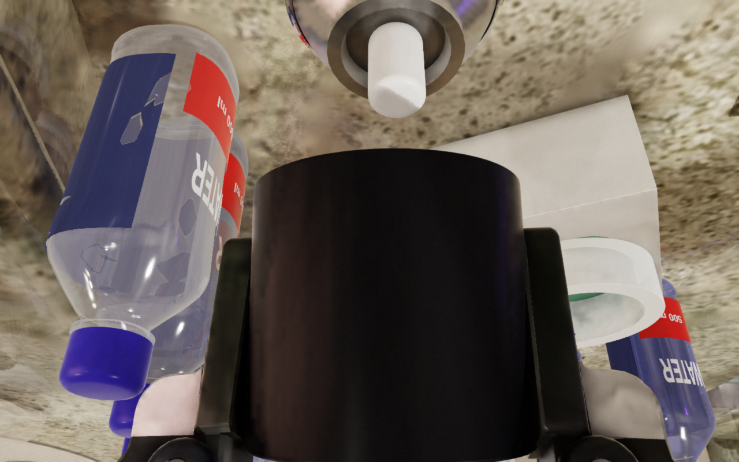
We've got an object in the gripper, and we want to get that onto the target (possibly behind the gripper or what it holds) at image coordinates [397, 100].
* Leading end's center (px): (386,194)
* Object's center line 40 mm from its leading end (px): (390,405)
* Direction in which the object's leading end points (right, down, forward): [-0.01, -0.97, 0.23]
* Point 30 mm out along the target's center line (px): (400,223)
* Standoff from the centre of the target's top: 19.1 mm
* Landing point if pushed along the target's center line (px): (385,121)
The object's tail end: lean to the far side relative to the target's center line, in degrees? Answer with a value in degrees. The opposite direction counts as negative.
+19.0
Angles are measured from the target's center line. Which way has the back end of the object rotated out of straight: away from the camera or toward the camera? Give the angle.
Away from the camera, 19.0°
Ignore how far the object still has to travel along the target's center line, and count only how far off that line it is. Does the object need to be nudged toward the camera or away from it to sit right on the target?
Toward it
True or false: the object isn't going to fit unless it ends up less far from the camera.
True
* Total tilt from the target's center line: 19.0°
